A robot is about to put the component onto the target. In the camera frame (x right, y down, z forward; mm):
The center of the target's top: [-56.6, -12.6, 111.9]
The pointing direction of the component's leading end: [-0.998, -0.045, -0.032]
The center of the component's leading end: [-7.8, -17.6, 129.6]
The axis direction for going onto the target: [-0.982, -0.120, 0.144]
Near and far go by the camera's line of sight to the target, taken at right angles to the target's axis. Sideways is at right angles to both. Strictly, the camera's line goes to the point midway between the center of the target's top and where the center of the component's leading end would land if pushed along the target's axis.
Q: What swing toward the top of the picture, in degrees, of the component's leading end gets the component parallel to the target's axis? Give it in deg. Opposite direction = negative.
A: +3.4

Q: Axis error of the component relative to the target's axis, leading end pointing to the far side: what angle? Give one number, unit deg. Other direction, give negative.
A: -10.5

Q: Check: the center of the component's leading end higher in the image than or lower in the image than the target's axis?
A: Higher

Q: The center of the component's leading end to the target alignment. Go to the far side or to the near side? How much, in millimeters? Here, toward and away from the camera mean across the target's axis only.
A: Near side, 25 mm
